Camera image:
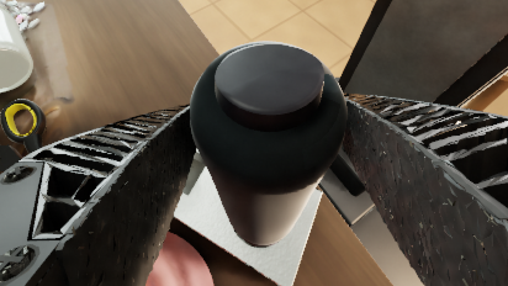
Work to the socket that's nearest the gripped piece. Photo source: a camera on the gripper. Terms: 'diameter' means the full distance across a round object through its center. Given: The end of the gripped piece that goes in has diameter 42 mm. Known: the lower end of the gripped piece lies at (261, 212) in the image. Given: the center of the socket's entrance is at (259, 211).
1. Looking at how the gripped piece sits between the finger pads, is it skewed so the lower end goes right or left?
Left
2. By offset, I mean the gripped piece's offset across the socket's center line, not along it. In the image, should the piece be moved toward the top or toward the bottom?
Top
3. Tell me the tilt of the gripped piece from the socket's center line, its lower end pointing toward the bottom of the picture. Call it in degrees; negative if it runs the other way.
6.6
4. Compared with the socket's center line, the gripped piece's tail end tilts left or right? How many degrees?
0.5° left
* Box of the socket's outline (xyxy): [229, 179, 290, 248]
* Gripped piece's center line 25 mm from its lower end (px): (261, 199)
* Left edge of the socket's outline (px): (229, 211)
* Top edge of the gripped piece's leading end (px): (260, 182)
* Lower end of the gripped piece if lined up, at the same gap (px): (260, 205)
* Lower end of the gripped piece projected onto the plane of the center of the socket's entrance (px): (260, 217)
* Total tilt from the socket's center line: 6.7°
